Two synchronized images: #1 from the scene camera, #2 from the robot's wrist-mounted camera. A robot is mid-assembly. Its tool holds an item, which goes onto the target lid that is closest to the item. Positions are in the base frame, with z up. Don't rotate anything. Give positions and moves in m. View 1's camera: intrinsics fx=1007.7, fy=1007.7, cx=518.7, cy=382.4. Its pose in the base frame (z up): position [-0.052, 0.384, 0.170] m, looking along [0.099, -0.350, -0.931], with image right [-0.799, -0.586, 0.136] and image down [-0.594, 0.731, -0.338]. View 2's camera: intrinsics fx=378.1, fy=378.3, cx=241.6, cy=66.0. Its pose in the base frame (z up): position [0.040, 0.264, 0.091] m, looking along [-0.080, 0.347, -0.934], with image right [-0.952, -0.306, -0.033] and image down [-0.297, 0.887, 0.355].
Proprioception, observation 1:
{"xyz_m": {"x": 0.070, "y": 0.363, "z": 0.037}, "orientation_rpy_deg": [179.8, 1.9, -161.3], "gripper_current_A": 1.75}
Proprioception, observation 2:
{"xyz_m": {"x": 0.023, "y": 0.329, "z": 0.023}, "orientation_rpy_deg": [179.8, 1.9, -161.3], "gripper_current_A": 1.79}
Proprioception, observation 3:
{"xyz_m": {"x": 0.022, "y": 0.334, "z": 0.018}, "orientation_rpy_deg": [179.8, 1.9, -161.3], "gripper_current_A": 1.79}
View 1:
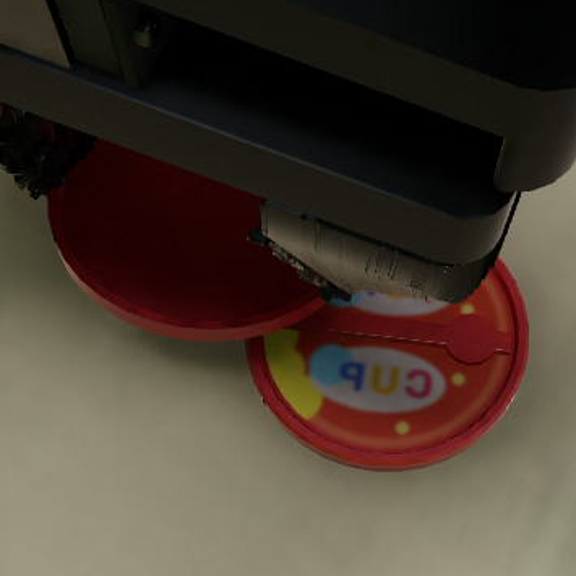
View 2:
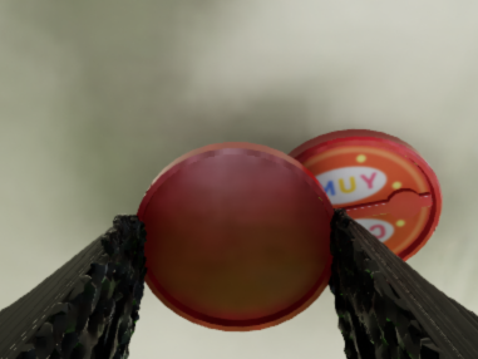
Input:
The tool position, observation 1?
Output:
{"x": 0.070, "y": 0.363, "z": 0.037}

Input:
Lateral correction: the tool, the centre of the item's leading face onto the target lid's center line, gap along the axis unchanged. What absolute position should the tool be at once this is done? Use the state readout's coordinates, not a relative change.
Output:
{"x": -0.010, "y": 0.328, "z": 0.018}

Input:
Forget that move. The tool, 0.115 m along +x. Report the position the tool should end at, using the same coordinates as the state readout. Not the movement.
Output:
{"x": 0.137, "y": 0.334, "z": 0.018}
